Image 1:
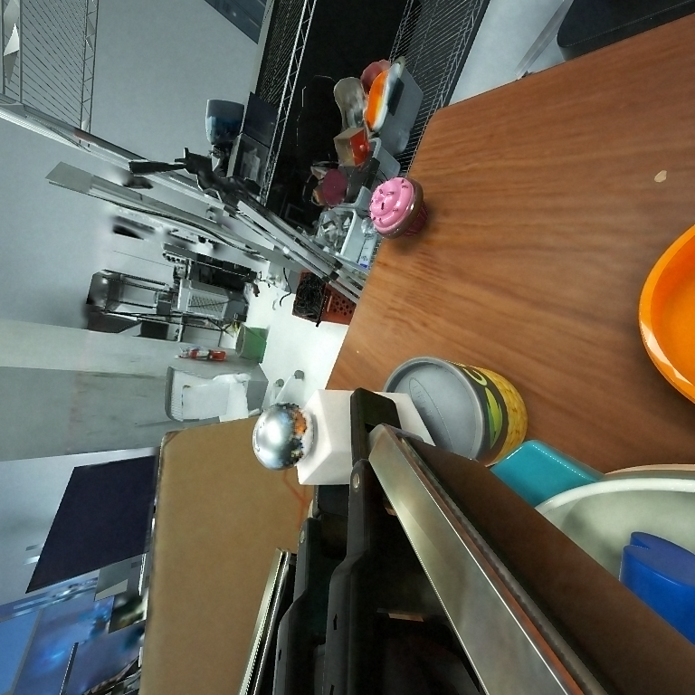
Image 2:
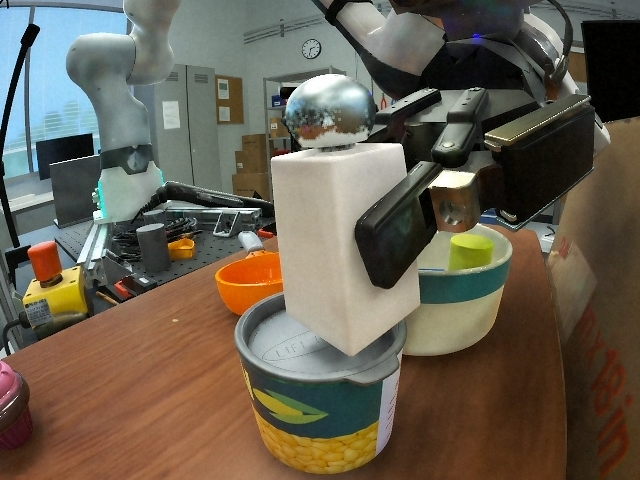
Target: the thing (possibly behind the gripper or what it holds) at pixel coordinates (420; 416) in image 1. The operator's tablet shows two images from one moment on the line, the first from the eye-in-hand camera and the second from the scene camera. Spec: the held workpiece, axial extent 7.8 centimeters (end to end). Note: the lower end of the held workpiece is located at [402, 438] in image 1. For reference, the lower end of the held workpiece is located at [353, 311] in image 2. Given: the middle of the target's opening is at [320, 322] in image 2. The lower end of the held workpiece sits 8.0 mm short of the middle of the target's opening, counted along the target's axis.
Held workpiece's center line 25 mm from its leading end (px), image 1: [365, 437]
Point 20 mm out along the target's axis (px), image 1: [395, 417]
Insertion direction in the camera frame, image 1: [0.80, 0.13, 0.59]
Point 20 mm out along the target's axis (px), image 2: [317, 275]
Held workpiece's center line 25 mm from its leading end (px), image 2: [346, 247]
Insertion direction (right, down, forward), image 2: [0.04, 0.95, 0.31]
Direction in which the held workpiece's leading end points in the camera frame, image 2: [0.13, 0.92, 0.37]
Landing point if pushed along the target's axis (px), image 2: [352, 330]
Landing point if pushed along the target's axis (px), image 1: [412, 437]
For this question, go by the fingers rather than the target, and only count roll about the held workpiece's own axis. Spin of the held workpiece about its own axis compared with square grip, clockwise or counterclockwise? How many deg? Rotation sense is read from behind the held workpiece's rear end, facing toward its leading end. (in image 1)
3° clockwise
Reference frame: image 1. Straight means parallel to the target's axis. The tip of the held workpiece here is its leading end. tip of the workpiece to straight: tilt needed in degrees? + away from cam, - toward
+3°
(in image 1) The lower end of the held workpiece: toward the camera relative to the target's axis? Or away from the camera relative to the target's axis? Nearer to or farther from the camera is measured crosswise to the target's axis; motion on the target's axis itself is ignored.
Away
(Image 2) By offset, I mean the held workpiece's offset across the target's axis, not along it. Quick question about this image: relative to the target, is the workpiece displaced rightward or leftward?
It's displaced rightward.
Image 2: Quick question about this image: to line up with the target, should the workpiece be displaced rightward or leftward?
It should be displaced leftward.
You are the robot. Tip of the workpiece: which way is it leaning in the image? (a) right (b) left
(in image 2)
a
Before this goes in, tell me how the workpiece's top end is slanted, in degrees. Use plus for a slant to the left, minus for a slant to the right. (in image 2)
+5°
